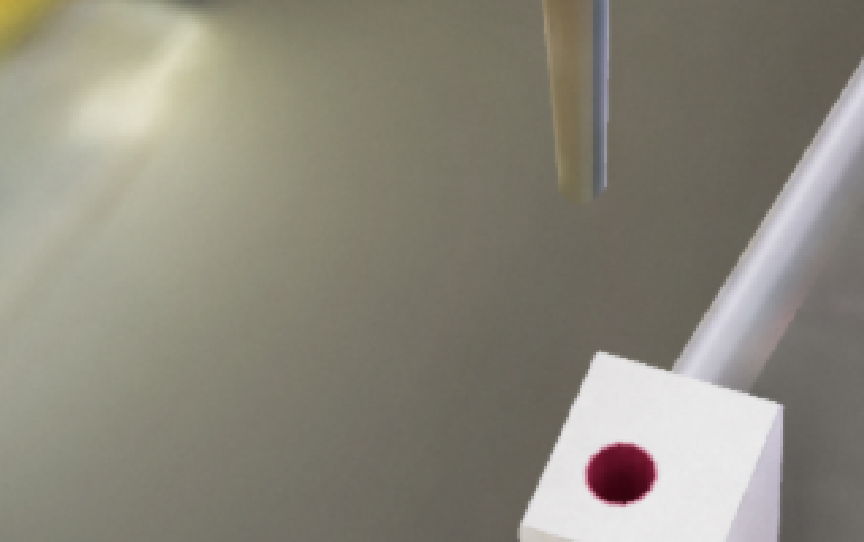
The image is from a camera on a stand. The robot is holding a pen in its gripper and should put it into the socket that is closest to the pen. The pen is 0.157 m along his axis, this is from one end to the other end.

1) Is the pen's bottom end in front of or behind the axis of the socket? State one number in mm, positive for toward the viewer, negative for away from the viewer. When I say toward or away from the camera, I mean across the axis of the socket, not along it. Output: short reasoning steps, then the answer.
Leading end at (582, 190), socket at (621, 474)
Gap along the axis ≈ 33.6 mm
Pushed straight in, it lands at (589, 419)
Its miss has a component of 55.0 px away from the viewer
Scale that way ≈ 9.5 px/mm
Offset = 55.0 / 9.5 = 5.8 mm
Answer: -5.8

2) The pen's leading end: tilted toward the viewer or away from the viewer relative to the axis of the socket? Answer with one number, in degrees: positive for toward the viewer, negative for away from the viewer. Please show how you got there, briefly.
If it were straight, the pen would be seen about 37° from end-on
It's seen about 37° from end-on
Its tail end leans 37 - 37 = 0°
Answer: 0

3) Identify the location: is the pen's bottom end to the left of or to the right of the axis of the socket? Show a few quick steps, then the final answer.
Leading end at (582, 190), socket at (621, 474)
Gap along the axis ≈ 33.6 mm
Pushed straight in, it lands at (589, 419)
Its miss has a component of 30.8 px to the left
Scale that way ≈ 11.39 px/mm
Offset = 30.8 / 11.39 = 2.7 mm
Answer: left
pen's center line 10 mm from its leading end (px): (579, 114)
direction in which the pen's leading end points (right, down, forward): [0.01, 0.58, 0.81]
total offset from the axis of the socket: 6.4 mm
